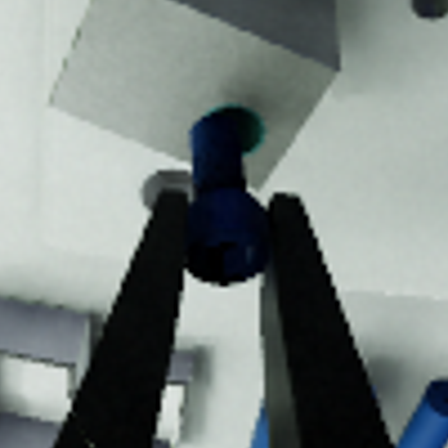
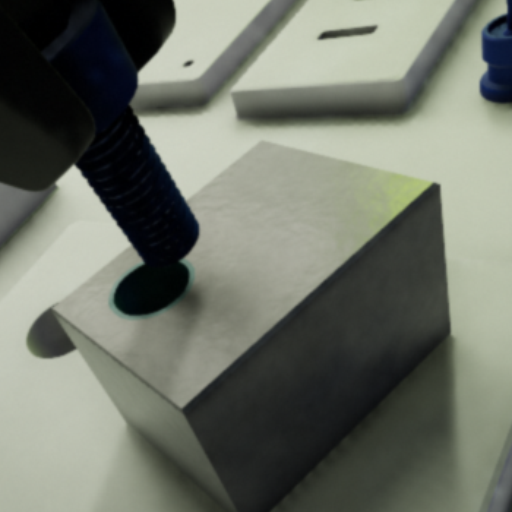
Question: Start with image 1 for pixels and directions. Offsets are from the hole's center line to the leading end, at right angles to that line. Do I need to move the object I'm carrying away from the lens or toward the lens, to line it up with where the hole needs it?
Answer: I need to move it away from the lens.
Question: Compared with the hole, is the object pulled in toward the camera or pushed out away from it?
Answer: Pulled in
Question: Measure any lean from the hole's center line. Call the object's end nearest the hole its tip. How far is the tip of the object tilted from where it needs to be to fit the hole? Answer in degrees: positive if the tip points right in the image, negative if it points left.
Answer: -8.6°
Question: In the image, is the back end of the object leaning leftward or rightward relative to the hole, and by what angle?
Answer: Rightward, 8.6°
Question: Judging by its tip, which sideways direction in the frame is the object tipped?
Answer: Left
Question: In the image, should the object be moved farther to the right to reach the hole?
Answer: Yes
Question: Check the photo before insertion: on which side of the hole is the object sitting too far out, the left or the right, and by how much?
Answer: The left, 3 mm
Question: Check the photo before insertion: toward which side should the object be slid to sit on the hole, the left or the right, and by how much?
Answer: The right, 3 mm
